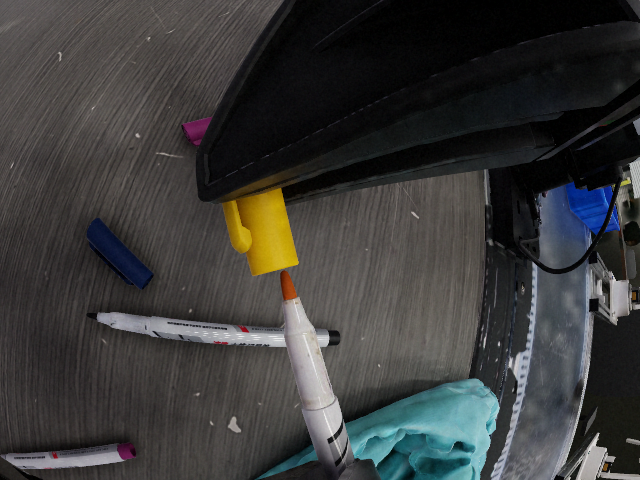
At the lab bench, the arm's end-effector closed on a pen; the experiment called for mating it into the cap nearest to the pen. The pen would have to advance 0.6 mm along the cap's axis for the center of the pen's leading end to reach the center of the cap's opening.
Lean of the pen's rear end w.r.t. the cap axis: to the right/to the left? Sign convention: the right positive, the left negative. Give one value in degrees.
-1
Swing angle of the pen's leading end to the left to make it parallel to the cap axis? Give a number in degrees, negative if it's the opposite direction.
1
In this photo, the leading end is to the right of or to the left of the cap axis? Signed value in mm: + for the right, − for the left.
1.8
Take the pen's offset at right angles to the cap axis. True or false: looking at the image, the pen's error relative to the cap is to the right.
True
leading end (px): (283, 270)
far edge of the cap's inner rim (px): (275, 270)
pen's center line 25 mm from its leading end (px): (307, 364)
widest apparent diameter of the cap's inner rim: 41 px
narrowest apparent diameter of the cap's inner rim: 1 px
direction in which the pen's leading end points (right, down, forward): [-0.24, -0.96, 0.12]
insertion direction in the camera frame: [-0.26, -0.96, 0.06]
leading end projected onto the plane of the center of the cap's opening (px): (282, 268)
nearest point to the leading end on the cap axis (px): (276, 272)
